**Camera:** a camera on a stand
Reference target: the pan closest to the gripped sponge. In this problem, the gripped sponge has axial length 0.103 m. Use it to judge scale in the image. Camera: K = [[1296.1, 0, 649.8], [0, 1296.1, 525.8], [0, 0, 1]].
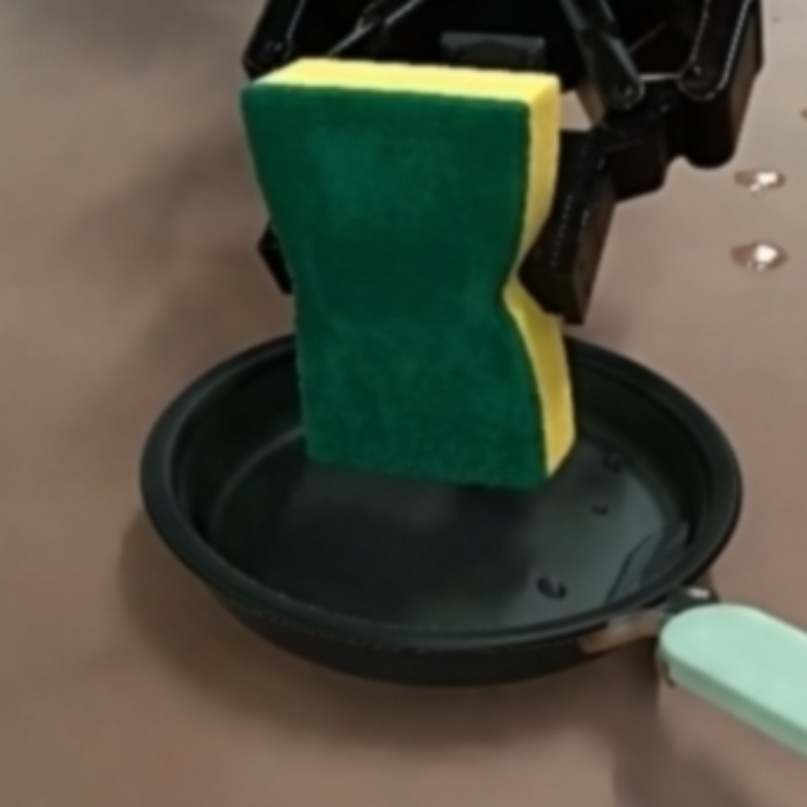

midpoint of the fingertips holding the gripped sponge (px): (414, 299)
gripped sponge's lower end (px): (428, 455)
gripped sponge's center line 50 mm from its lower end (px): (409, 287)
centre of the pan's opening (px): (454, 451)
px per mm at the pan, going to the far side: 1.9
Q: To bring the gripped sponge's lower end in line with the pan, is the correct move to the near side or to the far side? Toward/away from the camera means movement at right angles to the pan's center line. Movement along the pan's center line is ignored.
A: far side
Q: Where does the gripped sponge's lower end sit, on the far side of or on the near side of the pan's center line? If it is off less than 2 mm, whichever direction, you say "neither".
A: near side
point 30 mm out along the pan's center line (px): (457, 358)
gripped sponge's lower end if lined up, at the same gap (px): (454, 440)
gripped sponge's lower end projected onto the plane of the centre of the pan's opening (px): (427, 466)
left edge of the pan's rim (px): (169, 441)
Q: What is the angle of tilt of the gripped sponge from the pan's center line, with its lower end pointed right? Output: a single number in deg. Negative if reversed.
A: 6
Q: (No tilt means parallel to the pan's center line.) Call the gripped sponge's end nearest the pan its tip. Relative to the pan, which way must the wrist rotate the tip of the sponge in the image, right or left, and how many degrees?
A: Left, 6 degrees
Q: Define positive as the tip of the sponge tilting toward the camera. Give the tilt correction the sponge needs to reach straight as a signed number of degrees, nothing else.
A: -3
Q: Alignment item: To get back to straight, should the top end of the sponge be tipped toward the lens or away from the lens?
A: The top end should be tipped 3° toward the lens.
